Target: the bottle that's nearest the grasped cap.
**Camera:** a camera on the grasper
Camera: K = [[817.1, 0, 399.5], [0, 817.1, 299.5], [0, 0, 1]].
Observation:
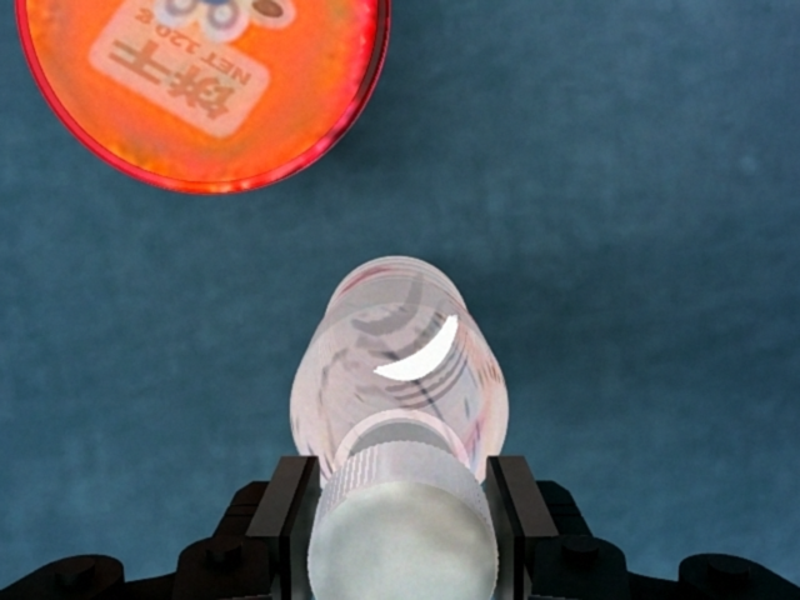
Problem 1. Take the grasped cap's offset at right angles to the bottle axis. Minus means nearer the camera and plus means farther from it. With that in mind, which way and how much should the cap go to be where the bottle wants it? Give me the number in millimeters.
+4.2 mm
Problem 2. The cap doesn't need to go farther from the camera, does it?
Yes, it does.
